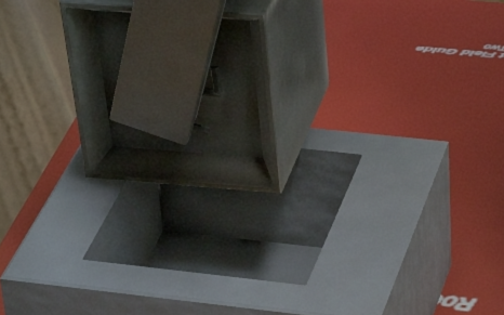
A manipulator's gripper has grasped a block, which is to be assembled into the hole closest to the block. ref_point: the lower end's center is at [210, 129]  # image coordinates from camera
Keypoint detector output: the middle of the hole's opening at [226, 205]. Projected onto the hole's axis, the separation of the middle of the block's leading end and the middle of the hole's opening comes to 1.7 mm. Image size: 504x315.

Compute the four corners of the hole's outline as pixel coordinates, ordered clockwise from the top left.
[153, 133], [362, 154], [306, 285], [82, 259]
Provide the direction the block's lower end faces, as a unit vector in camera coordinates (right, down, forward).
[0.07, 0.82, 0.58]
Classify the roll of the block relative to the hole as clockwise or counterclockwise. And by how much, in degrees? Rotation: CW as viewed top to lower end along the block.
1° counterclockwise
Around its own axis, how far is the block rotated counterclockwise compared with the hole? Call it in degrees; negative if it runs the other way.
1
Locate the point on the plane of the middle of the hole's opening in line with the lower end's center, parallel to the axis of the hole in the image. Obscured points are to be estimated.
[210, 134]
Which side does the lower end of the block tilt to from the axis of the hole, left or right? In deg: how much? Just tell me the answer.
1° right
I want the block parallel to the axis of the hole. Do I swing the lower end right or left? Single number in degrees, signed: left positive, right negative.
1
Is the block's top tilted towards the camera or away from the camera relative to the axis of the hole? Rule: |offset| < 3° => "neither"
neither
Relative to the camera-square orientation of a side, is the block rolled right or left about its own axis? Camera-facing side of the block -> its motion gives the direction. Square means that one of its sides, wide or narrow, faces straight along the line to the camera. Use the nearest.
left
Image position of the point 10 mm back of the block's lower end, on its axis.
[206, 98]
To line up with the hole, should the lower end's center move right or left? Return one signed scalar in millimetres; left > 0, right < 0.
-2
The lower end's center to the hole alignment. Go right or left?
right
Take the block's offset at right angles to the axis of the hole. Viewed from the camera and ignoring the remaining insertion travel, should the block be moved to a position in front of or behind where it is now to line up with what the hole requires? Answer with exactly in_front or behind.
in_front
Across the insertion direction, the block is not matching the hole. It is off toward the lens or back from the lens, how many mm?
Back from the lens, 35 mm.
